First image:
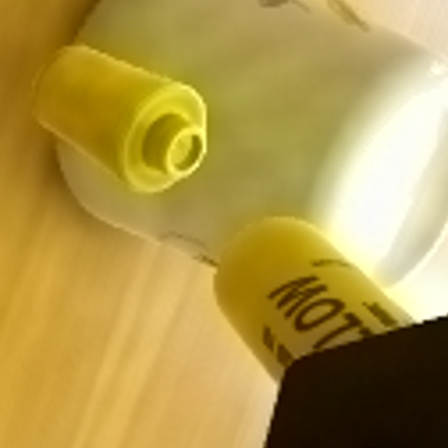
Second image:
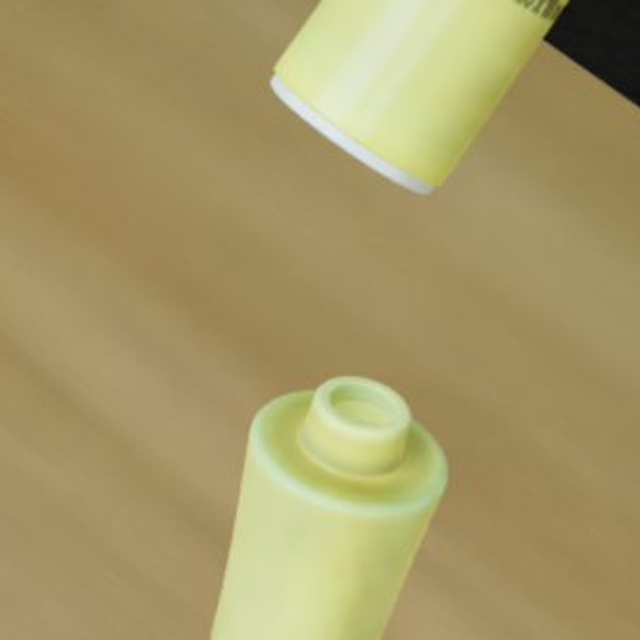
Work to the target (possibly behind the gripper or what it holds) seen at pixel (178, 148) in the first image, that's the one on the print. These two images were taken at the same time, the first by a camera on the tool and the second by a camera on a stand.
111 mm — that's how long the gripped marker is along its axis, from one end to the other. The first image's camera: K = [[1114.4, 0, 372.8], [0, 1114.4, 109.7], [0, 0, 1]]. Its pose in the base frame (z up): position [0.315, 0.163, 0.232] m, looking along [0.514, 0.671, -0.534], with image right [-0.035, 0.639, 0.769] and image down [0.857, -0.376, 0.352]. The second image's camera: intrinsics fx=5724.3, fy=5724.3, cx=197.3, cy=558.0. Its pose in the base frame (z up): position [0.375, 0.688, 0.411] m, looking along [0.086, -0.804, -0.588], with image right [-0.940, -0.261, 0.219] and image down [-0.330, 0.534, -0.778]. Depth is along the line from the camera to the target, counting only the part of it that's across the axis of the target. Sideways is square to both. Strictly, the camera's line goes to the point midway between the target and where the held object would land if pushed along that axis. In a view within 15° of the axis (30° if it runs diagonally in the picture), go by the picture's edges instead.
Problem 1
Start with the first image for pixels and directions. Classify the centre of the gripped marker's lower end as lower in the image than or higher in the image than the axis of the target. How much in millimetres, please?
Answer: lower, 9 mm

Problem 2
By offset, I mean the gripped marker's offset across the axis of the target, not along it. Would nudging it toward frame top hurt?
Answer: No

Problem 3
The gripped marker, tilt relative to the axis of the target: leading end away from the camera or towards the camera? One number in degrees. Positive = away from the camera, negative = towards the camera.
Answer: +29.8

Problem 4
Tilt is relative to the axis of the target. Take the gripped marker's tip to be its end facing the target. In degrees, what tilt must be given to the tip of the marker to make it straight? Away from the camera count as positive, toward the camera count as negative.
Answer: -29.8°
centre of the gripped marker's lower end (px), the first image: (271, 273)
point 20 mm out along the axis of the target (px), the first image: (270, 198)
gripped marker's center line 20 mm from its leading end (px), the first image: (321, 327)
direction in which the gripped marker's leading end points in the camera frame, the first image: [-0.40, -0.22, 0.89]
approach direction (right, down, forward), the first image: [-0.77, -0.35, 0.53]
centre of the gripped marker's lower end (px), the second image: (348, 139)
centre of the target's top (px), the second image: (359, 419)
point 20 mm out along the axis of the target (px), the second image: (412, 241)
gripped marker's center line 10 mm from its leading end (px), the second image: (412, 47)
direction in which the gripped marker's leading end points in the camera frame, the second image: [-0.57, 0.80, 0.19]
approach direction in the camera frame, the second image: [-0.22, 0.78, 0.59]
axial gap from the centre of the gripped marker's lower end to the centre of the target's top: 25 mm
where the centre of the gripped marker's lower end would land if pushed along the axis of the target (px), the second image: (284, 361)
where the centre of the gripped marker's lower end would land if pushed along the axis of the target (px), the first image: (158, 205)

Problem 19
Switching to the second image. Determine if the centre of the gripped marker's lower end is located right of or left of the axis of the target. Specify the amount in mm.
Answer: left, 8 mm

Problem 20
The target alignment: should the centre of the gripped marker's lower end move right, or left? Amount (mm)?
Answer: right, 8 mm

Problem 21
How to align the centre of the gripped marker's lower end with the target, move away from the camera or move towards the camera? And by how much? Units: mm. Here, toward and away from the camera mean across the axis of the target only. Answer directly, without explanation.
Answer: towards, 6 mm
